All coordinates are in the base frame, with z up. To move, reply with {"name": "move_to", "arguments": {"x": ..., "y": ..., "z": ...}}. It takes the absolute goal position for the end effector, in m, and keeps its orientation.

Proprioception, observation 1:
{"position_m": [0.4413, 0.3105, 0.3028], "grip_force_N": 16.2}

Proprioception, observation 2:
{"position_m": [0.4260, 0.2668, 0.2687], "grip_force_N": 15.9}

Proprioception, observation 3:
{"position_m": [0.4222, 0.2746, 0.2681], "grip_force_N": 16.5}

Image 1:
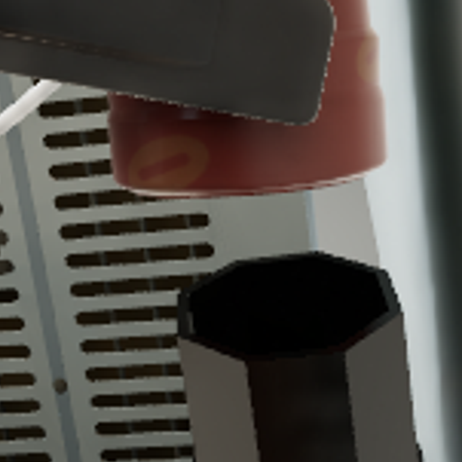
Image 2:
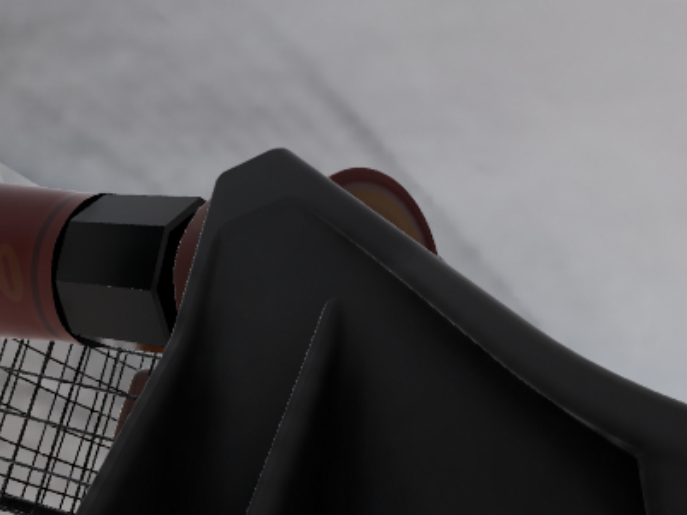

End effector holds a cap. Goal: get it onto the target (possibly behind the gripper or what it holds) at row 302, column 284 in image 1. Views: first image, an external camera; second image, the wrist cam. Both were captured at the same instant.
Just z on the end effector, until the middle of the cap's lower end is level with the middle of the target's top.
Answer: {"name": "move_to", "arguments": {"x": 0.4222, "y": 0.2746, "z": 0.2551}}

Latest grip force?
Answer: 16.5 N

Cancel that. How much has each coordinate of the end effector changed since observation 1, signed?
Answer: [-0.0191, -0.0359, -0.0347]
